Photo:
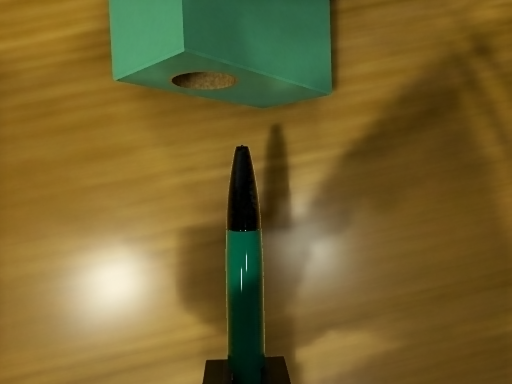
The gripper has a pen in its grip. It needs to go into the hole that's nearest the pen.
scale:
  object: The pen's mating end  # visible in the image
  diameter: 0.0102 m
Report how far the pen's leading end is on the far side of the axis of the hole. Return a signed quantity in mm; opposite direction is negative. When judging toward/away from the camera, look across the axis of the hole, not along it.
4.0
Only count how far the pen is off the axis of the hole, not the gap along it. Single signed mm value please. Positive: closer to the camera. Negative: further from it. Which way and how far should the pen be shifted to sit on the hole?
4.0
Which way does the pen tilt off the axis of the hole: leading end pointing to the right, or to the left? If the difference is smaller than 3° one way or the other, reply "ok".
ok
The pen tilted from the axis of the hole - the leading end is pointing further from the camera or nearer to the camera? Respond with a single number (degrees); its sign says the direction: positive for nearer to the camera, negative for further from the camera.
0.5
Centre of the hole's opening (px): (204, 81)
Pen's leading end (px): (242, 145)
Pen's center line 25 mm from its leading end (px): (243, 237)
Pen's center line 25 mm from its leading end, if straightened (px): (245, 237)
